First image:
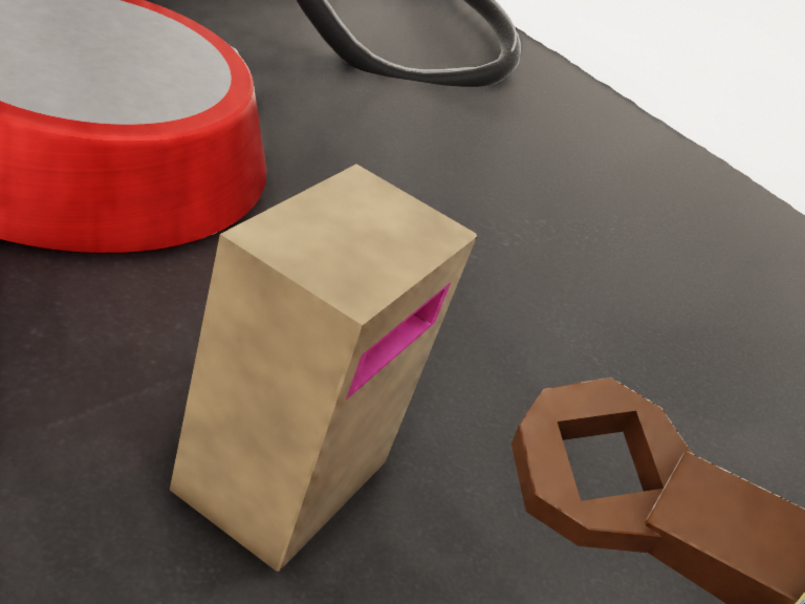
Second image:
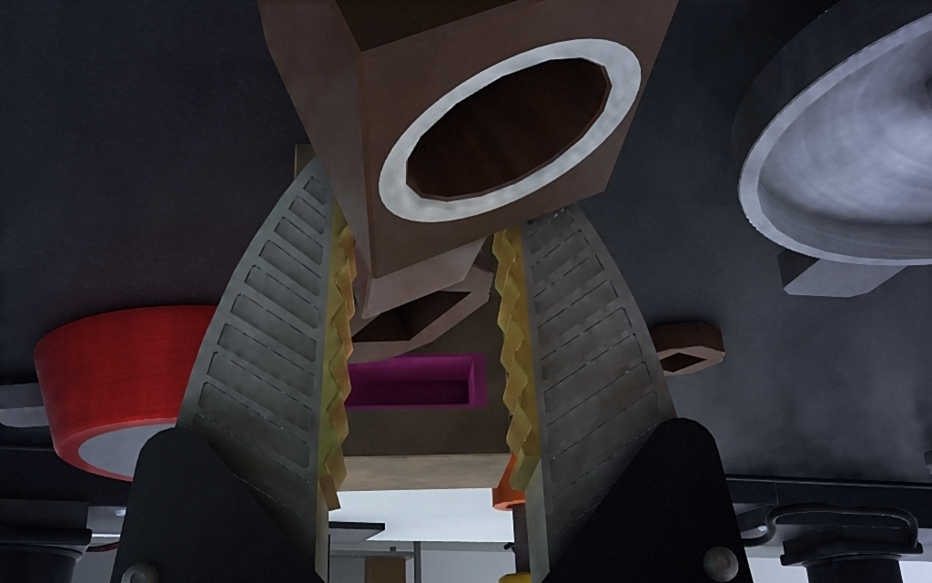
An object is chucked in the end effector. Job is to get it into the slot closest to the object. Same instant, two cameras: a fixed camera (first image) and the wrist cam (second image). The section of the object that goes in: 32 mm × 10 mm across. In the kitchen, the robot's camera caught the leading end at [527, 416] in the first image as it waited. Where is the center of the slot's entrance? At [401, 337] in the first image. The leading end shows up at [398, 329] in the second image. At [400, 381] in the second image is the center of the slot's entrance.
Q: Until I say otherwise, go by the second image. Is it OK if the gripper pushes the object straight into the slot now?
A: No. Roll the object 22 degrees clockwise, as seen from its tail end. Then push it straight in.
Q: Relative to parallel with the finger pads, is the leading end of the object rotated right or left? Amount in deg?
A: 0 degrees
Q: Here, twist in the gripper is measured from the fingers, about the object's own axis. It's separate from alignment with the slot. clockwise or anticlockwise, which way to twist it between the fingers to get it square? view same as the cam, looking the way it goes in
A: clockwise
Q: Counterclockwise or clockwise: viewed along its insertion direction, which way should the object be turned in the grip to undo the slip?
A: It should be turned clockwise in the grip.
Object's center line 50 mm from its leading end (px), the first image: [748, 555]
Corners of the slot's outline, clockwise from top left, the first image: [367, 352], [445, 288], [430, 324], [353, 391]
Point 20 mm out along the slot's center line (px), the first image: [478, 386]
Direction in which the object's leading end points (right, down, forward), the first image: [-0.82, -0.50, 0.27]
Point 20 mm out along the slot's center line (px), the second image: [400, 350]
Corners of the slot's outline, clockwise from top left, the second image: [326, 358], [473, 356], [475, 403], [325, 406]
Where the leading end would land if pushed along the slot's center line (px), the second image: [398, 380]
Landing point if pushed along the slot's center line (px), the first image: [402, 337]
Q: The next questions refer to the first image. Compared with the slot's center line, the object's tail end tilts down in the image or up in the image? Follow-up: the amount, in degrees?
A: 0 degrees
